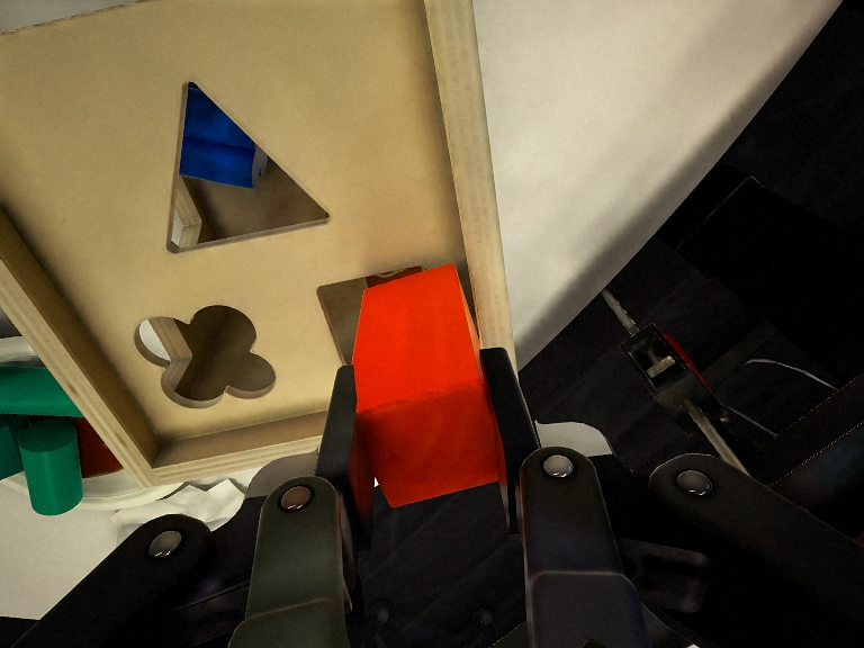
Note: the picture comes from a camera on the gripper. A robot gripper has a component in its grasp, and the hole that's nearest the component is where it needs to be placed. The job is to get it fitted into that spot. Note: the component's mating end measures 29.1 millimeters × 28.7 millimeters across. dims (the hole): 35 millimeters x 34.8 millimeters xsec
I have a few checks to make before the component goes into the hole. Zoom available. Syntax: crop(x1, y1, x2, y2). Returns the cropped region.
crop(240, 150, 610, 520)
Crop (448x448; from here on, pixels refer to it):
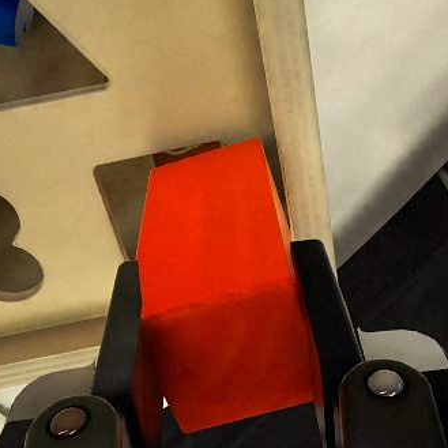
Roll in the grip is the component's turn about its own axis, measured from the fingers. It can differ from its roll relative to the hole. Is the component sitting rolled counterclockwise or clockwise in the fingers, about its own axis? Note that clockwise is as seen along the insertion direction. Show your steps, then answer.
Across its leading end, its midline runs from [169, 216] to [274, 183]
Square in the fingers, that would run from [166, 207] to [276, 193]
So it's rolled about 11° counterclockwise
Answer: Counterclockwise
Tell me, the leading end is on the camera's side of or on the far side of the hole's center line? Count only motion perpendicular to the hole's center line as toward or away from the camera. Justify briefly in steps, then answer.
Leading end at [221, 200], hole at [173, 209]
Gap along the axis ≈ 6.1 mm
Pushed straight in, it lands at [220, 188]
Its miss has a component of 18.8 px towards the camera
Scale that way ≈ 3.17 px/mm
Offset = 18.8 / 3.17 = 5.9 mm
Answer: Camera's side
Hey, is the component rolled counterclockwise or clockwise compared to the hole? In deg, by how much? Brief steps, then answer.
Across its leading end, its midline runs from [169, 216] to [274, 183]
Matched to the hole, that would run from [167, 210] to [276, 189]
So it's rolled about 7° counterclockwise
Answer: 7° counterclockwise
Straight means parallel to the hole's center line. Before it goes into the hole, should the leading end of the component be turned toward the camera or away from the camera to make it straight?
toward
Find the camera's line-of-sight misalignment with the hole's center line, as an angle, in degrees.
33
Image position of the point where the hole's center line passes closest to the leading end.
[173, 221]
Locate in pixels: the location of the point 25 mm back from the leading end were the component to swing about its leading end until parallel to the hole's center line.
[228, 258]
